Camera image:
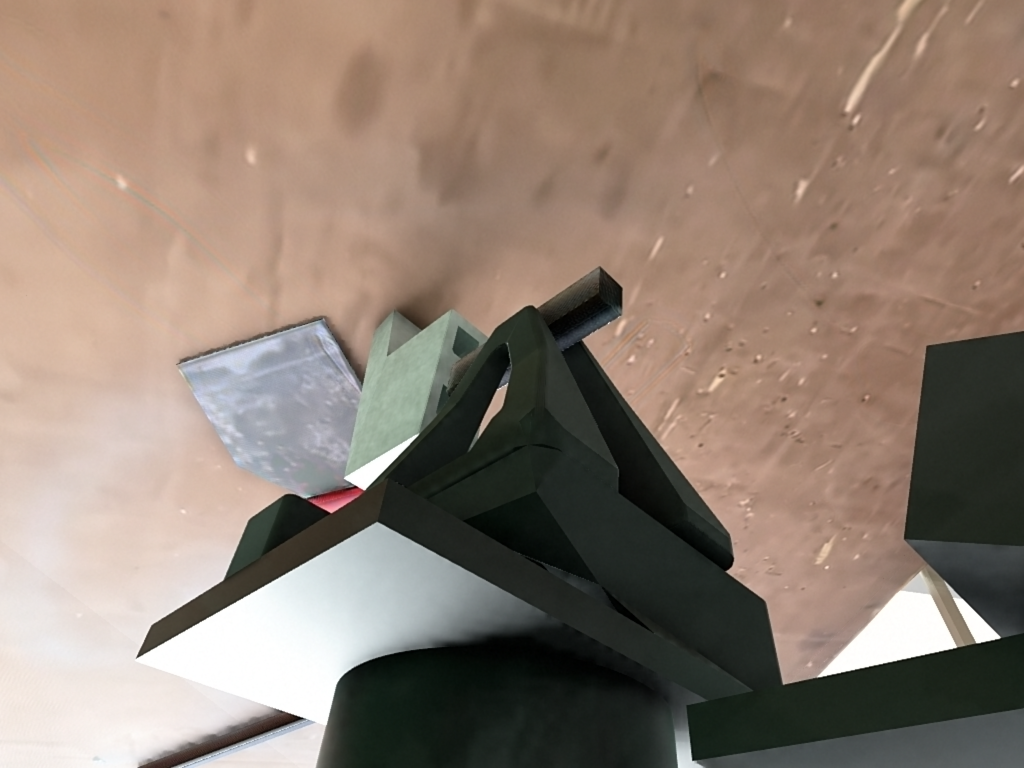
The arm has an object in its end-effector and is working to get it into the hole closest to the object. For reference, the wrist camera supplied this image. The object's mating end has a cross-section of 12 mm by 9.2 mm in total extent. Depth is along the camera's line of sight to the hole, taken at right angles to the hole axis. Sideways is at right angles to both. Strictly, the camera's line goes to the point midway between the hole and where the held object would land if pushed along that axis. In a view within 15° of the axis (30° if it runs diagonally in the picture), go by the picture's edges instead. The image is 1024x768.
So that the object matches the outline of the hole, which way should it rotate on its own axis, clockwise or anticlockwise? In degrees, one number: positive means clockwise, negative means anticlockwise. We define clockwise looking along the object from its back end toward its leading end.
1

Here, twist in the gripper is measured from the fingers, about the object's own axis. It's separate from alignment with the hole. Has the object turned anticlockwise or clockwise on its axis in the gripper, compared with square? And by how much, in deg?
1° anticlockwise

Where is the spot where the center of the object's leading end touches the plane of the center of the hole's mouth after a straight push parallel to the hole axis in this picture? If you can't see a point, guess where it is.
x=437, y=401

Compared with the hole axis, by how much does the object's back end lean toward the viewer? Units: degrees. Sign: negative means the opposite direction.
1

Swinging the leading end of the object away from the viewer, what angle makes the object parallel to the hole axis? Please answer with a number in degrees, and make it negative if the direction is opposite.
-1

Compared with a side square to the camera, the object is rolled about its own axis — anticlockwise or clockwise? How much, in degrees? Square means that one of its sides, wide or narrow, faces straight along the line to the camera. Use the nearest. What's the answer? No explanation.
34° anticlockwise

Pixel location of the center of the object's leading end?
x=460, y=387

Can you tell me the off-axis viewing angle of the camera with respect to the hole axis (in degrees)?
49

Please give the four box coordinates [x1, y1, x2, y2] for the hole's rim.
[435, 384, 466, 431]

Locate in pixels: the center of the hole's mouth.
x=451, y=407

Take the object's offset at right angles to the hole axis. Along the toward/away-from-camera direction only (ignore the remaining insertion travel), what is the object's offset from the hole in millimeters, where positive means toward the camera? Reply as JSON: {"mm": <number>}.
{"mm": 4.0}

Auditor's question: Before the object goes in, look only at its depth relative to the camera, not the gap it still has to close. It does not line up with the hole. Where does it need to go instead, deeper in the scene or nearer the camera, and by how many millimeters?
Deeper in the scene, 4.0 mm

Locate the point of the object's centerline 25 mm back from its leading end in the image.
x=519, y=350

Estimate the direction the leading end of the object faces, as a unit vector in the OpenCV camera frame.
[-0.70, 0.40, 0.59]
